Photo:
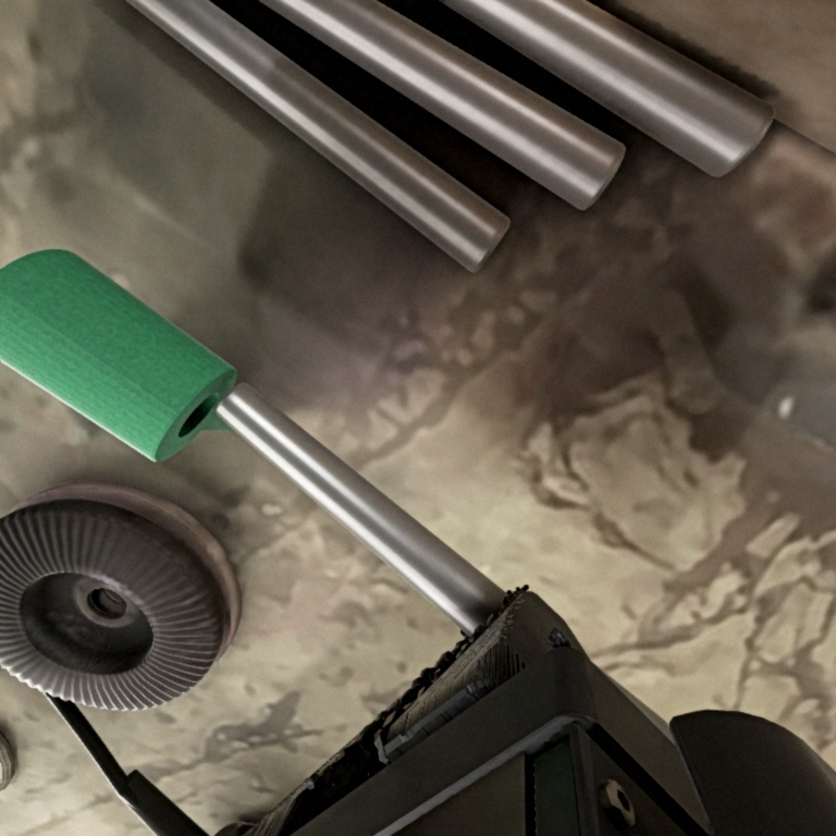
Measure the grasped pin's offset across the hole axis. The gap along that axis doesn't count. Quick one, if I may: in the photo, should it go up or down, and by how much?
Down, 7.8 mm
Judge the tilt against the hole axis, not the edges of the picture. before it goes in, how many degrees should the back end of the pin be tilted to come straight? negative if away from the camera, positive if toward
-2°
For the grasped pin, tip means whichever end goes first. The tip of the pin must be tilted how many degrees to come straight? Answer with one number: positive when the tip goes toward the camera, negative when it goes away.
+2°
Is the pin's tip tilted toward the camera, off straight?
No.
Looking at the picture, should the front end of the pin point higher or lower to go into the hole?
lower
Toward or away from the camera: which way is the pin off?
Toward the camera
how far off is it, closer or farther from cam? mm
closer, 3.5 mm
